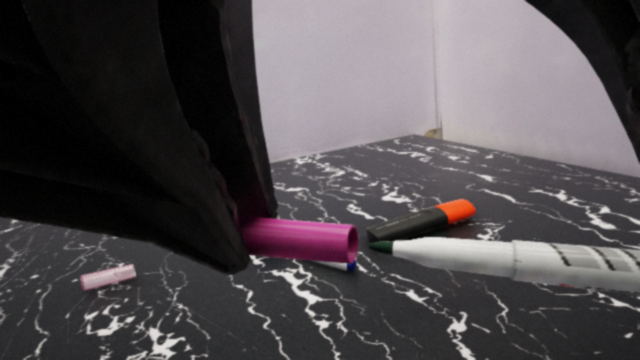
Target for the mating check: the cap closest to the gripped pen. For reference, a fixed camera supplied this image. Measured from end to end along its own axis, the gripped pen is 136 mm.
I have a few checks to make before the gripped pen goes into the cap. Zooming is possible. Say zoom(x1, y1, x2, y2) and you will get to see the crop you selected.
zoom(320, 150, 490, 320)
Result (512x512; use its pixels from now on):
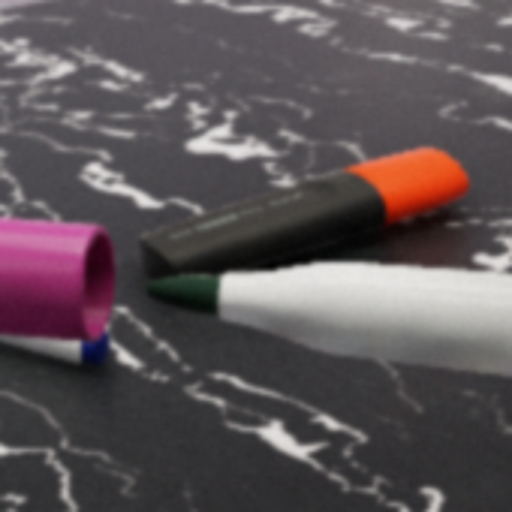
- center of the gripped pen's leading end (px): [146, 289]
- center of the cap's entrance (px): [98, 283]
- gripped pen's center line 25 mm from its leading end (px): [435, 317]
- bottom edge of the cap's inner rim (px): [95, 334]
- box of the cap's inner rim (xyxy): [83, 233, 112, 334]
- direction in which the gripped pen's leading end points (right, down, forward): [-0.95, -0.05, 0.31]
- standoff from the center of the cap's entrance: 4.6 mm
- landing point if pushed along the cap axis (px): [98, 285]
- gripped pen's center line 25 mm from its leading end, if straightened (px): [435, 313]

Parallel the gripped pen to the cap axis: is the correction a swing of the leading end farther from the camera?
yes

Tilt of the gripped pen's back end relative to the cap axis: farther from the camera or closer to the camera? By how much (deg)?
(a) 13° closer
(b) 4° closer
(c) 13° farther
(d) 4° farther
d

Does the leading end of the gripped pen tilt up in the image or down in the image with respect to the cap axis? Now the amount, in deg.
up, 1°

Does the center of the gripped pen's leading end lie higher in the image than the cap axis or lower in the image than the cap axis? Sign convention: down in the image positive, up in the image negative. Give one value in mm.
0.1

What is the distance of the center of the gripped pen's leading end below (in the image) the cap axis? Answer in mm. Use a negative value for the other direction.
0.1
